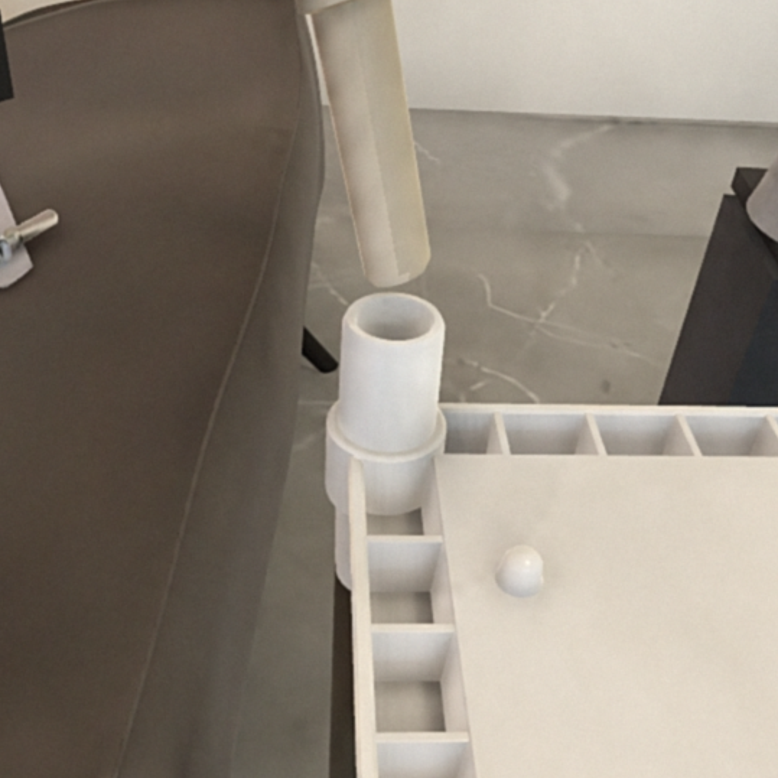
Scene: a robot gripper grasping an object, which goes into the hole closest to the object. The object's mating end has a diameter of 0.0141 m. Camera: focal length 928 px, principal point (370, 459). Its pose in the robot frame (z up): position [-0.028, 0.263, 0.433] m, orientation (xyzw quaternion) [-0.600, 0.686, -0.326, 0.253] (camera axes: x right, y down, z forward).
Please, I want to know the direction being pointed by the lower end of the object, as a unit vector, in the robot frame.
[-0.22, -0.23, -0.95]

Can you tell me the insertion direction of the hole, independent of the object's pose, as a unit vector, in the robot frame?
[0.00, 0.00, -1.00]

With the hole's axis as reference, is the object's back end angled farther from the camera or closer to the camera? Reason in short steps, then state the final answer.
If it were straight, the object would be seen about 60° from end-on
It's seen about 71° from end-on
Its back end leans 71 - 60 = 11° farther from the camera, so its lower end points closer to the camera
Answer: Farther

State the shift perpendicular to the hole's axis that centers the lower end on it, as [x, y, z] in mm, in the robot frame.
[0.4, 0.2, 0.0]

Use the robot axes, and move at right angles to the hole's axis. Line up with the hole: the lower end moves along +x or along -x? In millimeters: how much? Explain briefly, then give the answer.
Move right ≈ -0.3 mm, along [-0.21, -0.98, 0.00]
Move farther from the camera ≈ 0.4 mm, along [0.98, -0.21, 0.00]
x: -0.3 × -0.21 + 0.4 × 0.98 = 0.5 mm
Answer: +x, 0.5 mm

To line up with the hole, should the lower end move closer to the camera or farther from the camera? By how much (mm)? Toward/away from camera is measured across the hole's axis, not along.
Farther, 0.4 mm

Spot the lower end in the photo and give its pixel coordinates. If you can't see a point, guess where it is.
(398, 277)

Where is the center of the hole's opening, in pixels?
(394, 317)

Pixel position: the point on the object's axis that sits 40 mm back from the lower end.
(350, 52)

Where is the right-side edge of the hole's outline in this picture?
(433, 320)

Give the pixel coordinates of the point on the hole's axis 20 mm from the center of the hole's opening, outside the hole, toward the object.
(400, 223)

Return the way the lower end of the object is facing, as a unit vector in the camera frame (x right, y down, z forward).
[0.22, 0.84, 0.49]

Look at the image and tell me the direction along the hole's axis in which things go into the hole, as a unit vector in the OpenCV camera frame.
[-0.04, 0.75, 0.66]

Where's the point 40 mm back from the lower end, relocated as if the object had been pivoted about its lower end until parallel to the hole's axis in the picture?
(414, 57)

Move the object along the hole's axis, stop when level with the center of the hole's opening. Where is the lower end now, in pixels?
(395, 318)
